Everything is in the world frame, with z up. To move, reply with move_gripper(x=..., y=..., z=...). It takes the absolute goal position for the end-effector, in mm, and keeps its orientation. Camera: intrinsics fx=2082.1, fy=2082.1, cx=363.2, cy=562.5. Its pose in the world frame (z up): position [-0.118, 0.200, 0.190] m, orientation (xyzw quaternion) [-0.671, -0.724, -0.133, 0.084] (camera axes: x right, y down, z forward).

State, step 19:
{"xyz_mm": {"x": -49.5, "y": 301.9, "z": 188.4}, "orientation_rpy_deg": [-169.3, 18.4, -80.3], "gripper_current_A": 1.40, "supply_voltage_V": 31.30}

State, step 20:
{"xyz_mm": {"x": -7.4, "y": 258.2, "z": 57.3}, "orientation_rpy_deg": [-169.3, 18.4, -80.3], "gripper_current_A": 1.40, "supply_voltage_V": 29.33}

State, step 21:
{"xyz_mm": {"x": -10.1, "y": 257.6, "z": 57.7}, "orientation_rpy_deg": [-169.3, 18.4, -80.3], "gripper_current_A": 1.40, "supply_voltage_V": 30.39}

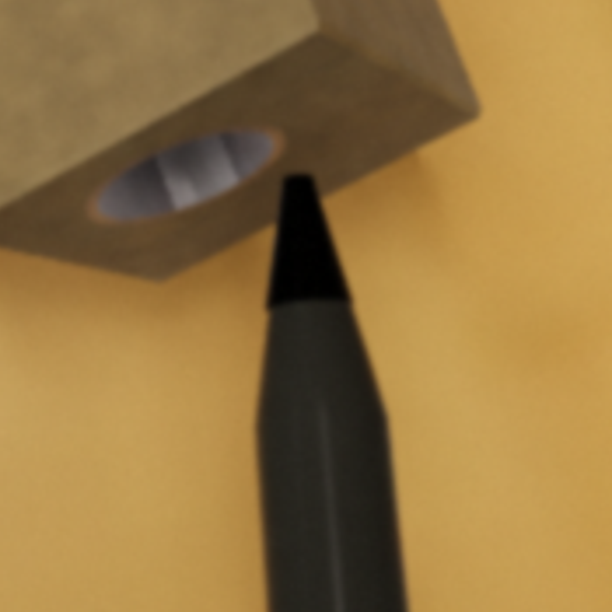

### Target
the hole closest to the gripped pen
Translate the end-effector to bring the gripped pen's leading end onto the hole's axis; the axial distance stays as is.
move_gripper(x=-6.8, y=250.9, z=55.9)
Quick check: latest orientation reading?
[-169.3, 18.4, -80.3]
